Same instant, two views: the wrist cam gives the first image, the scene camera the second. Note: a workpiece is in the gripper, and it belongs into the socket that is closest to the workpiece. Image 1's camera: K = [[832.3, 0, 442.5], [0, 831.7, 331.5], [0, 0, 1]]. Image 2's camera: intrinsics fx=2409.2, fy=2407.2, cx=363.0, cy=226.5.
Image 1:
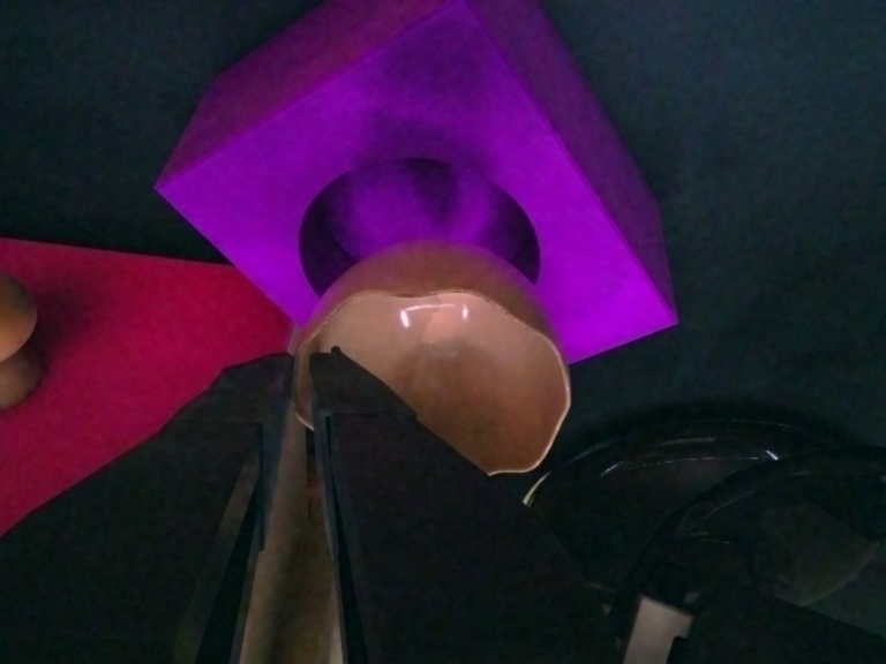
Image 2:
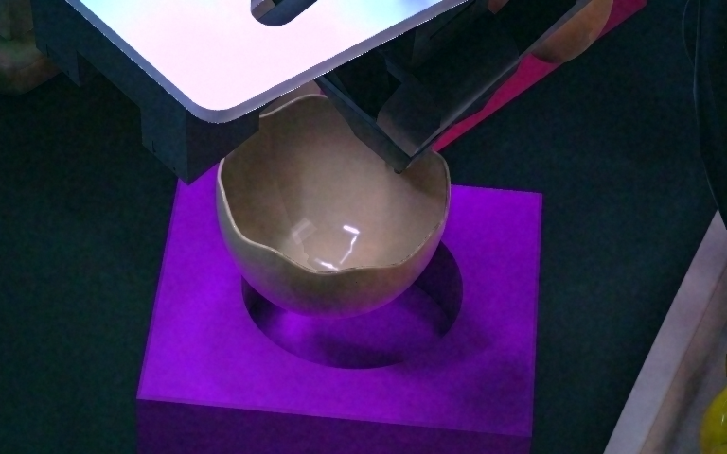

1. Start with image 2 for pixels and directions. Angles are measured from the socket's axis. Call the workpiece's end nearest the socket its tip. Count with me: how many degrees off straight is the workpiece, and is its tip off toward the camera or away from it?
3 degrees, away from the camera.
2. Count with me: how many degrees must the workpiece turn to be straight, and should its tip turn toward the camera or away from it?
3 degrees, toward the camera.
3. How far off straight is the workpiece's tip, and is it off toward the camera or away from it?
3°, away from the camera
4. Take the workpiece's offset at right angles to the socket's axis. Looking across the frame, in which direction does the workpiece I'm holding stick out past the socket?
To the left.
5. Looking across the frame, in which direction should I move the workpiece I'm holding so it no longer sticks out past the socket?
To the right.
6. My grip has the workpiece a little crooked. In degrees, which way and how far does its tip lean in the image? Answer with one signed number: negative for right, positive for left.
4°
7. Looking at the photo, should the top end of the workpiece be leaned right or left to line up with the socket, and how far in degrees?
Left, 4°
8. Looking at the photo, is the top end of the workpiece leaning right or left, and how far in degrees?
Right, 4°
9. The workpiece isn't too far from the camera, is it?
No, it isn't.
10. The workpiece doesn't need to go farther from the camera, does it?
Yes, it does.
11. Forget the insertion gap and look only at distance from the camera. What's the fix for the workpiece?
Move it away from the camera.
